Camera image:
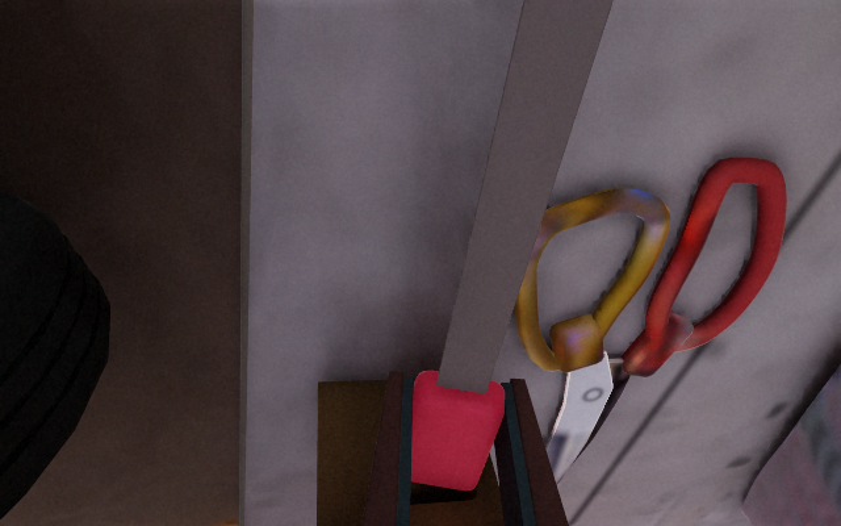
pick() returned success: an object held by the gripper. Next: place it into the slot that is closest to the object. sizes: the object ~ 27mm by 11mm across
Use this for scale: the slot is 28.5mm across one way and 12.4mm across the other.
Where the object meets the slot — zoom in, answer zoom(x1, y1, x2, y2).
zoom(300, 226, 600, 526)
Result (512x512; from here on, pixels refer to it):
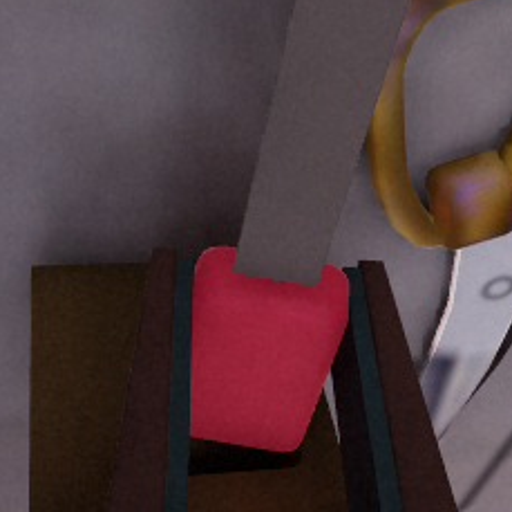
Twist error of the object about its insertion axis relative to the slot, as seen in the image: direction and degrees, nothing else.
clockwise 15°
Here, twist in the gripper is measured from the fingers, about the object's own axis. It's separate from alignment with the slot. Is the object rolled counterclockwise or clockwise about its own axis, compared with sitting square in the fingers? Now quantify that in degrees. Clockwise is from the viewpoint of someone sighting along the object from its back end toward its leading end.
clockwise, 6°
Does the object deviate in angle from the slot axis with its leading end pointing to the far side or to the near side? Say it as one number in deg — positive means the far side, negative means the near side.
+8
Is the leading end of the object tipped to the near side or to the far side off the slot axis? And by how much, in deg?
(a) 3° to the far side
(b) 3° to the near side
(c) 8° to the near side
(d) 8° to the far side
d
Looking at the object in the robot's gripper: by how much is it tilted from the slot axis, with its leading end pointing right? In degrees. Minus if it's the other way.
0
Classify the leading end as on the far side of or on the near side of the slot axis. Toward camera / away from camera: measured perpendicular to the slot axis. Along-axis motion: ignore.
far side
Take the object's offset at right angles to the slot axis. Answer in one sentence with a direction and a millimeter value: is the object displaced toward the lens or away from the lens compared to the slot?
It is displaced 4 mm away from the lens.
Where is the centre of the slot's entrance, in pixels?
(233, 443)
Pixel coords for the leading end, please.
(237, 423)
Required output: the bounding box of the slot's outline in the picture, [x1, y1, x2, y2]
[163, 411, 305, 477]
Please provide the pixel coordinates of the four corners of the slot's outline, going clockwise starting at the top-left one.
(163, 420), (291, 411), (305, 466), (169, 477)
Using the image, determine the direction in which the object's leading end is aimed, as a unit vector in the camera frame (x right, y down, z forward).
[-0.08, 0.70, 0.71]
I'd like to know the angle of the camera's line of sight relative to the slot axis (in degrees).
31°
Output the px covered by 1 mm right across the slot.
4.8
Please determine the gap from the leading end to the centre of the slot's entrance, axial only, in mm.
1 mm
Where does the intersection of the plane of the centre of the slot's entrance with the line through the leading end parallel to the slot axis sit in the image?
(236, 427)
